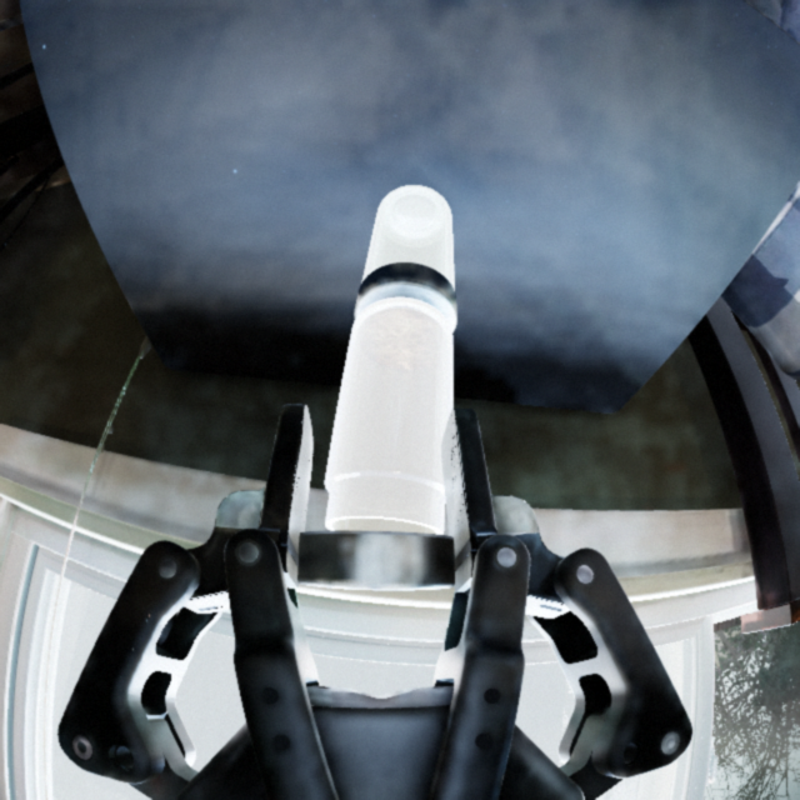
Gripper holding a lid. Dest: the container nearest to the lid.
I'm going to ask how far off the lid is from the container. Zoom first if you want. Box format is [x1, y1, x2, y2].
[200, 400, 490, 690]
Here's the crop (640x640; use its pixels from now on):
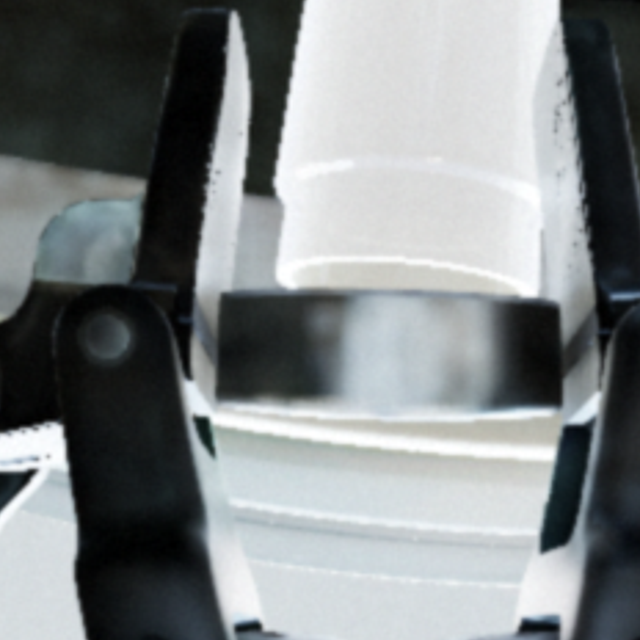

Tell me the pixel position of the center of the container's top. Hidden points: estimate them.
(406, 292)

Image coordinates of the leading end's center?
(387, 307)

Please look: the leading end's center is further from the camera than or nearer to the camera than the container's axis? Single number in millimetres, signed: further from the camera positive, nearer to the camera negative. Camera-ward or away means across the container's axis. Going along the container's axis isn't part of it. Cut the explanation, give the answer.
-16.7

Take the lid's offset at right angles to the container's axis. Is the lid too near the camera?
Yes

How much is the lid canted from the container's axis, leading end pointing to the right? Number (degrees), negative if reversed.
-4.6

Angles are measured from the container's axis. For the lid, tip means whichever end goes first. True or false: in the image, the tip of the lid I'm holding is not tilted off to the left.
False

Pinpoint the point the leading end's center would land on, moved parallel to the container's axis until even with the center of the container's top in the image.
(392, 261)

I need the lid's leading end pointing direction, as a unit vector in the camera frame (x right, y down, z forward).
[0.01, -0.90, 0.43]

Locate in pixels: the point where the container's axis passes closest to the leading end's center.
(402, 333)

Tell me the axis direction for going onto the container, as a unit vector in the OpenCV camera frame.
[0.08, -0.84, 0.54]

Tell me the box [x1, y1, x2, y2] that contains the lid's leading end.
[212, 287, 563, 320]

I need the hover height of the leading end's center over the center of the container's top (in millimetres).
6.1 mm

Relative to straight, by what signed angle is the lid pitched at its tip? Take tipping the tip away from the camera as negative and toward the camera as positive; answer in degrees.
+7.1°

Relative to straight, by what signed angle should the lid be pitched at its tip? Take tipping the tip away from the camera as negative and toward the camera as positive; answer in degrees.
-7.1°

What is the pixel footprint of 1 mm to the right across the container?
6.9
